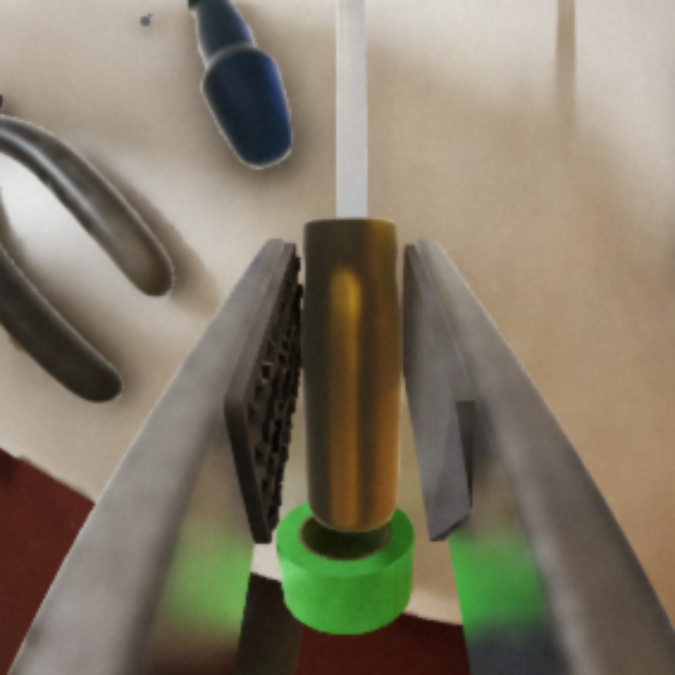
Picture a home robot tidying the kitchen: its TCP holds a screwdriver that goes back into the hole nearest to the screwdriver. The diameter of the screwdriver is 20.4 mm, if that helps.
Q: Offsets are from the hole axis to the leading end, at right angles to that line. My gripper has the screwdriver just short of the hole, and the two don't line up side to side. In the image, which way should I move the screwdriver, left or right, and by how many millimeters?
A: Left, 2.0 mm

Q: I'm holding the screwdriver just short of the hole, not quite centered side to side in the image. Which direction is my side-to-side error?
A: Rightward.
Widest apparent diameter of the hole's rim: 87 px
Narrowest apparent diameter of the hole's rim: 51 px
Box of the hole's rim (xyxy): [301, 507, 388, 558]
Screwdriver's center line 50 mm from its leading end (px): (350, 296)
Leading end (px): (352, 515)
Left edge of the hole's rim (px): (301, 532)

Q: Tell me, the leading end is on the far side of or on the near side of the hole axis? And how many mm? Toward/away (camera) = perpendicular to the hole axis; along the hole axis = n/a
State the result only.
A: Near side, 4.2 mm

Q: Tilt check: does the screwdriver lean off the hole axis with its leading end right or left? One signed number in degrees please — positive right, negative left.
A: -1
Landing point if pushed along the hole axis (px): (353, 541)
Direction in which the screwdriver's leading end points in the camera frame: [0.01, 0.99, 0.13]
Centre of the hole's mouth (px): (344, 531)
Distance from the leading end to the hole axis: 4.6 mm
